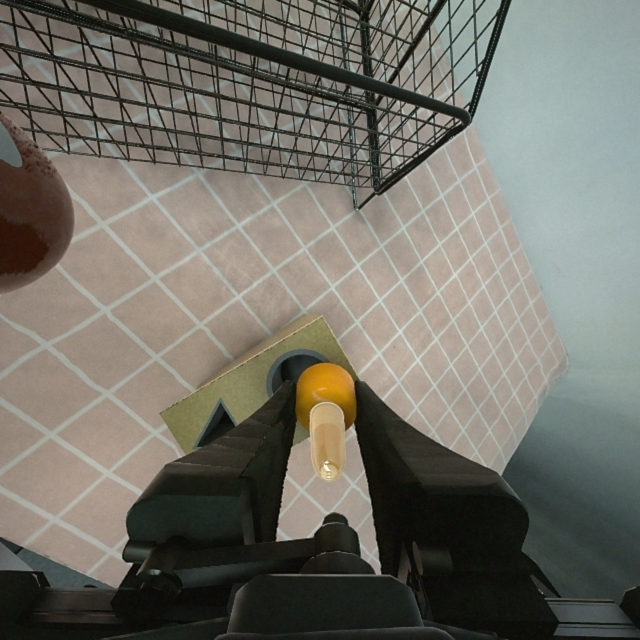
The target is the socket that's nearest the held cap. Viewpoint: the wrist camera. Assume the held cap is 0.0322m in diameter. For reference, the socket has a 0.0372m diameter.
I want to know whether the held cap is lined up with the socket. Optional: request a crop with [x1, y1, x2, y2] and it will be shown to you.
[230, 320, 430, 520]
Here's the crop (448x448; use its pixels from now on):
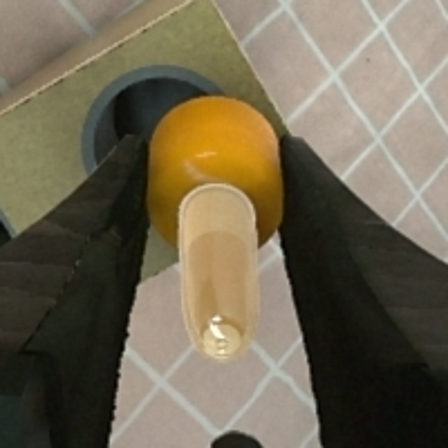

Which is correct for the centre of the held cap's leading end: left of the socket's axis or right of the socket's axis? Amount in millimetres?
Right, 13 mm

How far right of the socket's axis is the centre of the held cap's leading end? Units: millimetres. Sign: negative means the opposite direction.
13

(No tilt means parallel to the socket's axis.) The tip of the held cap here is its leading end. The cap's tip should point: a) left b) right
b

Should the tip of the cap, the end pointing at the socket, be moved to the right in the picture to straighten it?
Yes

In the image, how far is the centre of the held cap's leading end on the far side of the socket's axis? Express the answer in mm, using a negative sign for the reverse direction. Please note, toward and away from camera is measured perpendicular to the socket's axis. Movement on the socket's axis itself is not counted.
-2

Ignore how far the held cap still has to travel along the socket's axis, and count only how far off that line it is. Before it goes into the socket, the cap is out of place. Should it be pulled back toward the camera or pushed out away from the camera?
Pushed out

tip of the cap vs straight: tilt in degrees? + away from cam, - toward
-12°

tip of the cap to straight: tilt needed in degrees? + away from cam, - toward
+12°

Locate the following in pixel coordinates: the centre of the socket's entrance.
[162, 146]

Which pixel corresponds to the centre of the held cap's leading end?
[213, 152]

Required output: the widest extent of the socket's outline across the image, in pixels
139 px

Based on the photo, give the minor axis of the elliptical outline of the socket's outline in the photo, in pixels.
136 px

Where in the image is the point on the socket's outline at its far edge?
[154, 213]

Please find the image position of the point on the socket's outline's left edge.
[93, 136]

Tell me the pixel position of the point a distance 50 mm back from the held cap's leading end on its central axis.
[224, 348]

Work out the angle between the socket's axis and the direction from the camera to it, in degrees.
21 degrees

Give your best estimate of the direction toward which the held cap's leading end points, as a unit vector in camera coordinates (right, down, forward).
[-0.01, -0.27, 0.96]

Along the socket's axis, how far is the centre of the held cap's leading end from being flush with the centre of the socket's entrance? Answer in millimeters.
7 mm

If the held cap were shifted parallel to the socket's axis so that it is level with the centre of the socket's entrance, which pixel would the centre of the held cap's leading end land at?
[213, 143]

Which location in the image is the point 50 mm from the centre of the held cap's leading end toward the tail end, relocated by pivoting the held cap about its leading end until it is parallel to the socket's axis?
[216, 283]

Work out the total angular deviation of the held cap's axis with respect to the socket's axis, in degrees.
13 degrees
